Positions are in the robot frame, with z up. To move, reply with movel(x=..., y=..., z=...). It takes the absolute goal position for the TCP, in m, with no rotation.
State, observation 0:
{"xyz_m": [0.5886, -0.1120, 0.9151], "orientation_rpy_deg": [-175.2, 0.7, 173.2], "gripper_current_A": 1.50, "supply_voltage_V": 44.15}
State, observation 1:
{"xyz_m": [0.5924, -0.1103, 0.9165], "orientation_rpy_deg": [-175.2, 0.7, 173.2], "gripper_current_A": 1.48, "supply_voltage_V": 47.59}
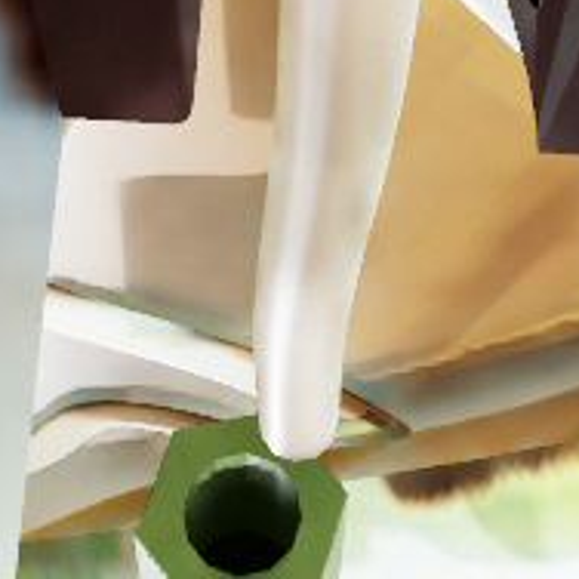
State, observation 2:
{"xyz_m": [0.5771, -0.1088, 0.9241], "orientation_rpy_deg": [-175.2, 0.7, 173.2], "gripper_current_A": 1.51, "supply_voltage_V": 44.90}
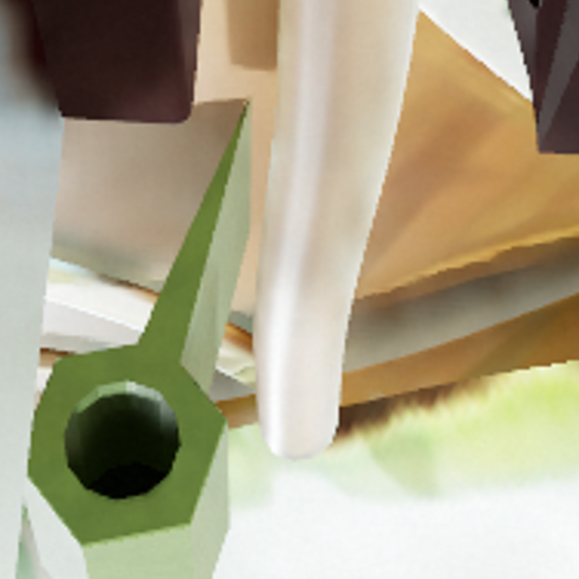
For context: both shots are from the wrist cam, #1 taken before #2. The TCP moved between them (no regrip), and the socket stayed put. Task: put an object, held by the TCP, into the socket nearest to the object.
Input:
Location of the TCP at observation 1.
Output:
[0.5924, -0.1103, 0.9165]

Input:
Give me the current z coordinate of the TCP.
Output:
0.9241 m

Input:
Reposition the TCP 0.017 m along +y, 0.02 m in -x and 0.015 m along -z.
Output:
movel(x=0.5571, y=-0.0918, z=0.9091)
